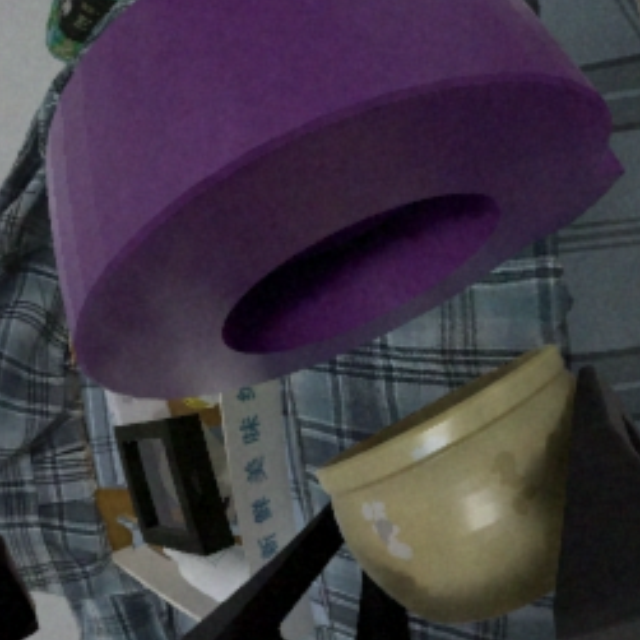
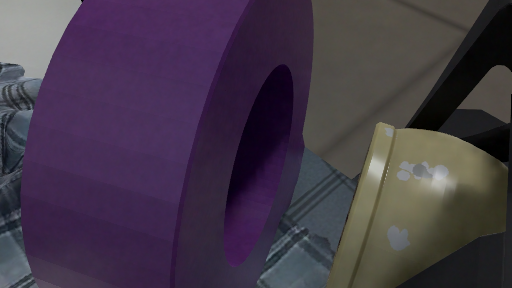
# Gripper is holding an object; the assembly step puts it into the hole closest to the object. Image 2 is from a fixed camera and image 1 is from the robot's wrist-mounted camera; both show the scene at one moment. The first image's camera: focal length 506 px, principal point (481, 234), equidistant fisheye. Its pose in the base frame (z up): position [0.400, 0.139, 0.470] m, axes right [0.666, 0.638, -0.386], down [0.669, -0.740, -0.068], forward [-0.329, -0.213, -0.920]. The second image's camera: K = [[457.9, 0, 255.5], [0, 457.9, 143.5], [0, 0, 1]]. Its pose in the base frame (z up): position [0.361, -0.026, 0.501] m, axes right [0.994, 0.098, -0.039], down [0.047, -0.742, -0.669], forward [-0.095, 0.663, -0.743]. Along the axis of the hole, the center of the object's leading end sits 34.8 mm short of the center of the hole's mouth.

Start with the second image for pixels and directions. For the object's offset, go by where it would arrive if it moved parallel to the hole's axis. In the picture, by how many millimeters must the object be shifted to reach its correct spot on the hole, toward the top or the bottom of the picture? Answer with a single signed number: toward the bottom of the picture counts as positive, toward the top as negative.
-9.0 mm
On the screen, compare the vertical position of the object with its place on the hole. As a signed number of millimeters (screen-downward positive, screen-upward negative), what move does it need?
-9.0 mm
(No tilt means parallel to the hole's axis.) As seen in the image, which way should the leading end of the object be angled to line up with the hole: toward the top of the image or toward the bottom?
bottom
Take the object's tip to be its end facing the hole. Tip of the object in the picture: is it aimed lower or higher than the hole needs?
higher
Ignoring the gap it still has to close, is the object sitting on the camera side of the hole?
No
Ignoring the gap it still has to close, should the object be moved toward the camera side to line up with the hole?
Yes
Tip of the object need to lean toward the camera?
No
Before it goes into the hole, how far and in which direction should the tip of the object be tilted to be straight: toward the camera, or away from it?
2° away from the camera
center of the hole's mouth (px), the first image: (367, 284)
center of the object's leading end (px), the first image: (433, 407)
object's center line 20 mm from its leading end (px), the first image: (471, 471)
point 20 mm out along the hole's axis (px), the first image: (402, 354)
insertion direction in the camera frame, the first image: [-0.49, -0.83, 0.27]
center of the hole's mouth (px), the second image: (263, 165)
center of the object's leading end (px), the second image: (348, 212)
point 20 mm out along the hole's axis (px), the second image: (314, 178)
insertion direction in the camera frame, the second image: [-0.94, -0.23, 0.26]
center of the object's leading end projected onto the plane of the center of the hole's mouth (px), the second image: (260, 189)
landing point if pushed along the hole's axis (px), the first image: (373, 293)
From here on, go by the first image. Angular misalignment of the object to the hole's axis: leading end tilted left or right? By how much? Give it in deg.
1° left
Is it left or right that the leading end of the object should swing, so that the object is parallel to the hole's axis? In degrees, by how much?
1° right
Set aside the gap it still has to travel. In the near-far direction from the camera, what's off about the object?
It's too far from the camera.
